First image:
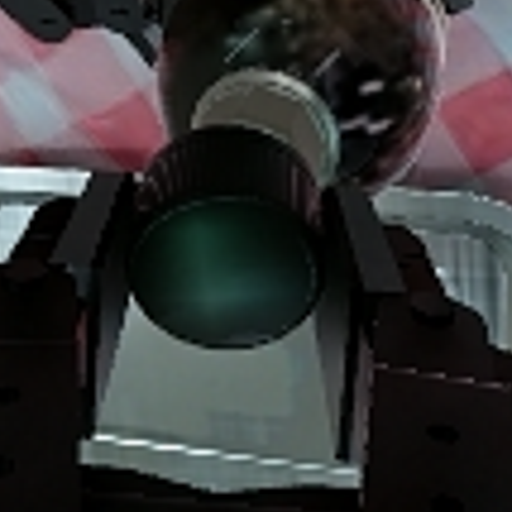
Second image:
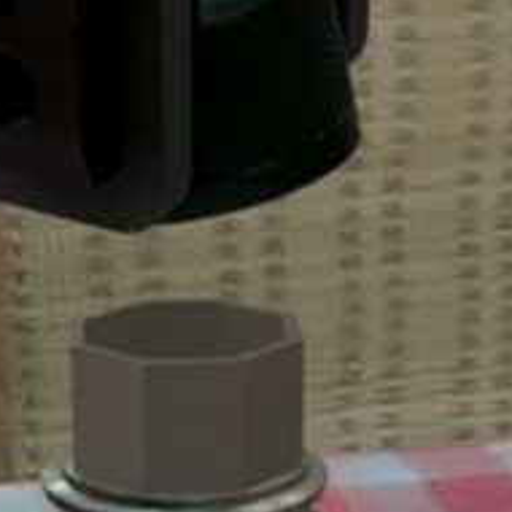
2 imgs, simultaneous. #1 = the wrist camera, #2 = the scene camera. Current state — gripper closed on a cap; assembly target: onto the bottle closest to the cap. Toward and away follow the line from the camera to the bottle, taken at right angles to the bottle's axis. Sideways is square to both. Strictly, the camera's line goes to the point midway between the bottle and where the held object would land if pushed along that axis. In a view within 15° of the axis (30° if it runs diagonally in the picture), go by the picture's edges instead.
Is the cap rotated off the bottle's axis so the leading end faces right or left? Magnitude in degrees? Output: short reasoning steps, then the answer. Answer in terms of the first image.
Leading end at [228, 203]
10 mm back along its center line: [226, 244]
If it were straight, that would be at [213, 234]
The difference has a component of 15.8 px right
At about 6.72 px/mm, that's 15.8 / 6.72 = 2.4 mm
Its back end leans asin(2.4 / 10) = 14° that way, so its leading end points left
Answer: left, 14°
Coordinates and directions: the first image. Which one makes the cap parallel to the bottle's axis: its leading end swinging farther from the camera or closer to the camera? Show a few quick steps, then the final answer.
Leading end at [228, 203]
10 mm back along its center line: [226, 244]
If it were straight, that would be at [213, 234]
The difference has a component of 3.8 px farther from the camera
At about 5.8 px/mm, that's 3.8 / 5.8 = 0.7 mm
Its back end leans asin(0.7 / 10) = 4° that way, so its leading end points closer to the camera
Answer: farther
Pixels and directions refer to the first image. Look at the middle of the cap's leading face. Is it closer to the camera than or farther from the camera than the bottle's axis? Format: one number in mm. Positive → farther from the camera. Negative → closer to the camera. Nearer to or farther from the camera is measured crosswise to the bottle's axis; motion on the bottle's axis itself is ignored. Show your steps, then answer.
The first image: leading end at [228, 203], bottle at [246, 176]
The second image: leading end at [212, 167], bottle at [184, 328]
Let g be the gap along the axis, d the offset away from the first image's camera, and s the offset to the right in the first image
s ≈ -0.8 mm
In the first image it looks 5.1 mm out along the axis: 0.48 g + 0.88 d = 5.1
In the second image it looks 15.6 mm out along the axis: 0.96 g + 0.21 d - 0.18 s = 15.6
Solving: g = 16.8 mm, d = -3.4 mm
Answer: -3.4
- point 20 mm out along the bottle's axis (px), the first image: [220, 232]
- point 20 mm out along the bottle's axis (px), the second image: [181, 130]
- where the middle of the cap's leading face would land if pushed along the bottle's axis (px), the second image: [213, 334]
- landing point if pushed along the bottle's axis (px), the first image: [250, 159]
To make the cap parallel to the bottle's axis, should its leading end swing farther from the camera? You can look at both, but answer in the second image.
no
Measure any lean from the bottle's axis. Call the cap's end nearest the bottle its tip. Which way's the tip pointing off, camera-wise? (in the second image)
Away from the camera.
